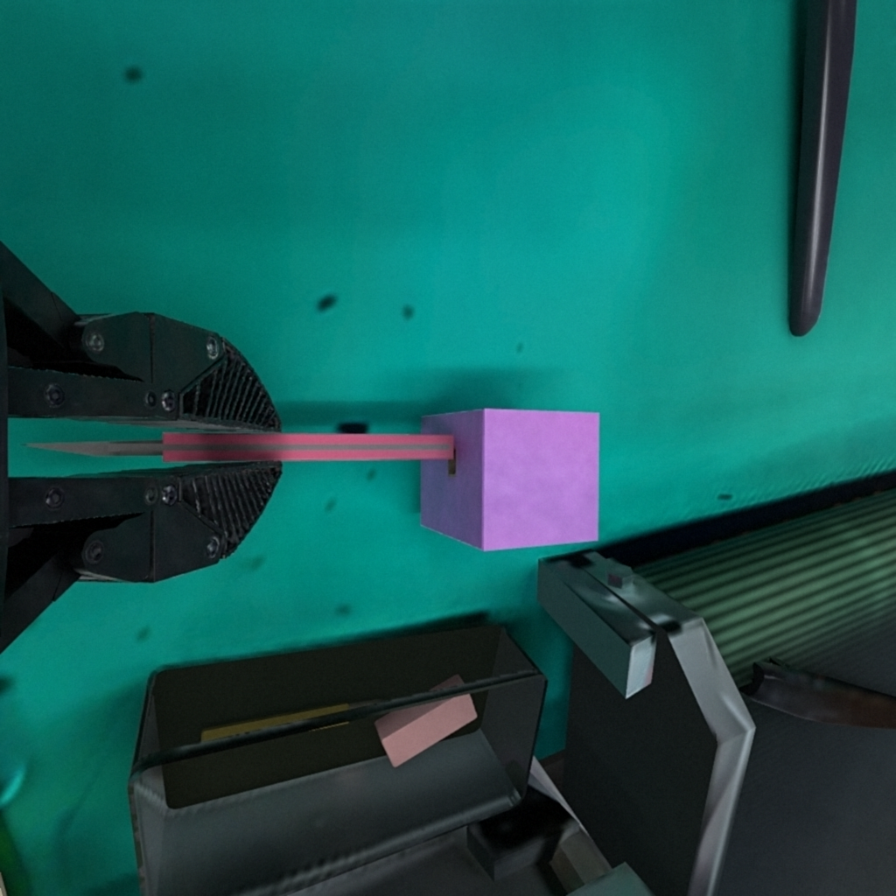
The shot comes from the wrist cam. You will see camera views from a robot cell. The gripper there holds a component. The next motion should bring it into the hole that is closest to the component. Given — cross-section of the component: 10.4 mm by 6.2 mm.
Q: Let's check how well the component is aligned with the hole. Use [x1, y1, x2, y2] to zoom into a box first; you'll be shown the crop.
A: [360, 400, 470, 510]
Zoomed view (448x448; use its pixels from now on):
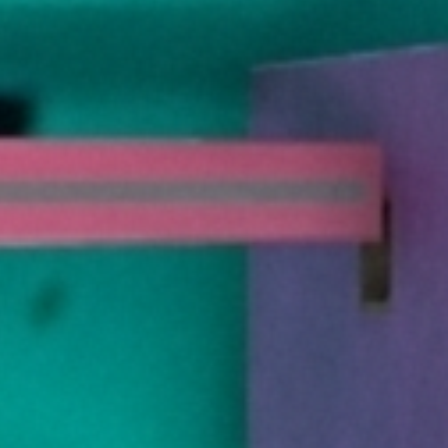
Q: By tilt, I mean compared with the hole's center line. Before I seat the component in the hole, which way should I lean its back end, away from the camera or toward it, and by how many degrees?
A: Toward the camera, by 3 degrees.
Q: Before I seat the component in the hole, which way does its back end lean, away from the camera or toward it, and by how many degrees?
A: Away from the camera, by 3 degrees.
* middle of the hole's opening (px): (375, 250)
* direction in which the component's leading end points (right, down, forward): [0.93, 0.00, 0.36]
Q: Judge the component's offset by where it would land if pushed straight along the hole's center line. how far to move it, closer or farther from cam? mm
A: farther, 2.4 mm
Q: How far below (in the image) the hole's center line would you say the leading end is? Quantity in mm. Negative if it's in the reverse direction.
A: -6.4
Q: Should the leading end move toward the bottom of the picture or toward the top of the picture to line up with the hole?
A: down
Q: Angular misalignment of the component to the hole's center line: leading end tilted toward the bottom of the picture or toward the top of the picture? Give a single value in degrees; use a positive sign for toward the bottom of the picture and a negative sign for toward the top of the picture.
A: 0
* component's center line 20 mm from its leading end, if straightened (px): (197, 190)
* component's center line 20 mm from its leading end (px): (193, 191)
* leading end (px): (374, 190)
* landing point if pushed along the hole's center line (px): (385, 190)
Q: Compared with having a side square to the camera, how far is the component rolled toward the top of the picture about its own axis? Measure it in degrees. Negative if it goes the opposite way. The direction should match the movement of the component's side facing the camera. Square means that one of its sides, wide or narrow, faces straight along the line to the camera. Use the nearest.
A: -1
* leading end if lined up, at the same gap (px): (365, 250)
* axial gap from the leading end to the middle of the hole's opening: 1.3 mm
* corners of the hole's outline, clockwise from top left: (362, 195), (391, 196), (390, 306), (361, 302)
